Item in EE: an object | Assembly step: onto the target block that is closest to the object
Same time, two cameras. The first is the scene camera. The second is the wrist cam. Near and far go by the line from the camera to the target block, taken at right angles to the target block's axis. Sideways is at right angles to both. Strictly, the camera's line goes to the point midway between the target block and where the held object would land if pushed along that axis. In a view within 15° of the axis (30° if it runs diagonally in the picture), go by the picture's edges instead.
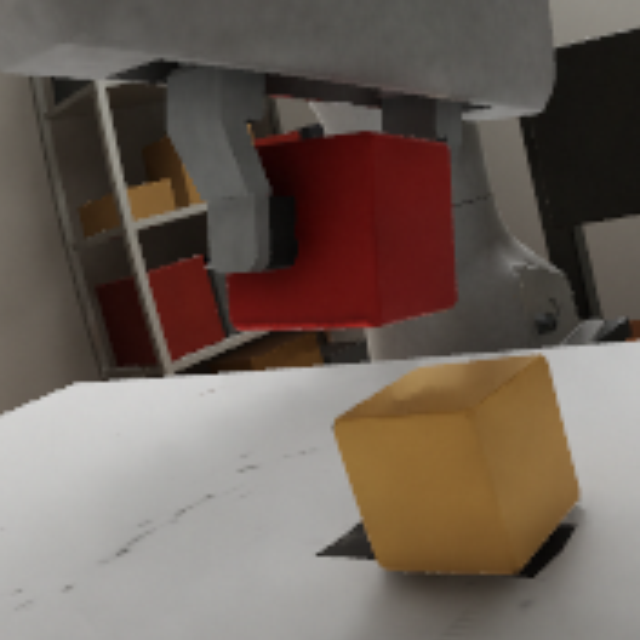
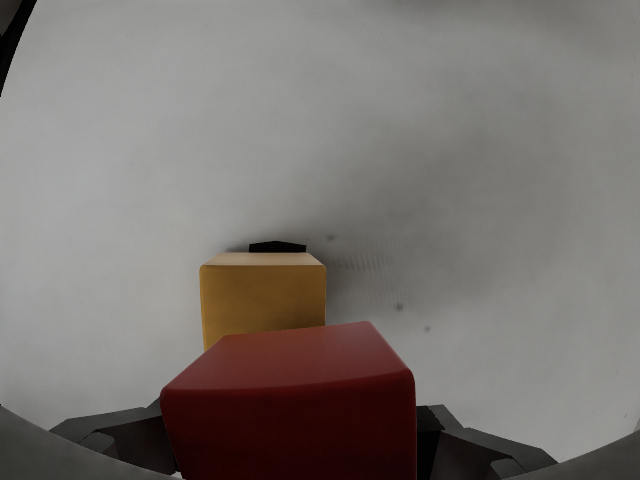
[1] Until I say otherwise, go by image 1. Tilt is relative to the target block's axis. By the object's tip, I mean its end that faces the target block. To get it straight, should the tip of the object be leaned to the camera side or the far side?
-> Lean it 3° to the far side.
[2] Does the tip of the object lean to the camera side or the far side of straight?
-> It leans to the camera side, by 3°.
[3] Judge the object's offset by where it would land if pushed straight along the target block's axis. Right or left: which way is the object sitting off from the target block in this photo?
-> left
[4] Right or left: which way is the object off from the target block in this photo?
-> It's off to the left.
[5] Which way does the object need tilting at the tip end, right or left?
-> Right
